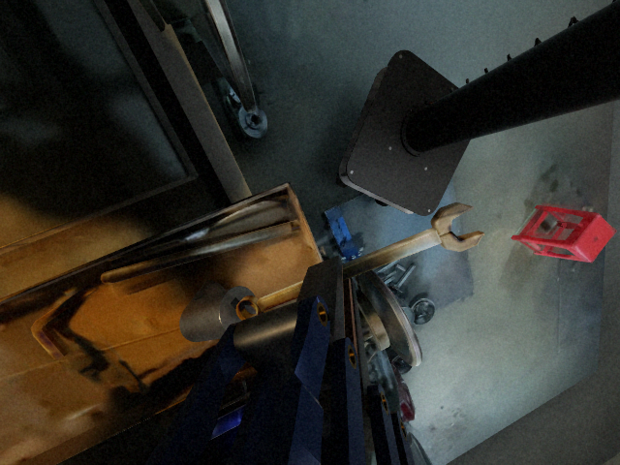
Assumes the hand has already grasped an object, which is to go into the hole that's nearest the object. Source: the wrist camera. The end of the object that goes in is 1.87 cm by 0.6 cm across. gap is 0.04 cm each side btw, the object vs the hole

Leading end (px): [240, 313]
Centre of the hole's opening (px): [240, 309]
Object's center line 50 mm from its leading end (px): [297, 290]
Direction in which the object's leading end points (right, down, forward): [-0.86, 0.43, 0.28]
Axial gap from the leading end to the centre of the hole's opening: 7 mm
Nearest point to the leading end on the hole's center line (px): [246, 307]
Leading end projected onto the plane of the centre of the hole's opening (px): [234, 314]
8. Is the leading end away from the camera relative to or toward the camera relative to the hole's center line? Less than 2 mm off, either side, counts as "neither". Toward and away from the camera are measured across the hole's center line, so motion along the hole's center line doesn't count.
Toward
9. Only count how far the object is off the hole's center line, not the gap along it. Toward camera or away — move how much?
6 mm away from the camera.
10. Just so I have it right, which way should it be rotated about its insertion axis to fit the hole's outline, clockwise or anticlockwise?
Anticlockwise
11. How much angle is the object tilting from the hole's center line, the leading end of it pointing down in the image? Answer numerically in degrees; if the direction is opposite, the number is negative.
6
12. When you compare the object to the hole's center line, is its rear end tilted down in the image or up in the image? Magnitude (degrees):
Up, 6°
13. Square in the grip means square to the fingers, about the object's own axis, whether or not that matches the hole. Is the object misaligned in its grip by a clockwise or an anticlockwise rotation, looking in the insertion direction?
Clockwise
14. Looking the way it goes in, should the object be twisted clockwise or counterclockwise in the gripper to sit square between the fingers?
It should be twisted counterclockwise in the gripper.
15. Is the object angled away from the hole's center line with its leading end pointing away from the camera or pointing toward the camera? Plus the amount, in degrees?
Toward, 9°
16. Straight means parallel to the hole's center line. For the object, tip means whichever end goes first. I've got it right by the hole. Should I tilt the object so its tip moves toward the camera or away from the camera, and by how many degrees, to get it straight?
Tip away from the camera, 9°
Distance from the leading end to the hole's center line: 7 mm
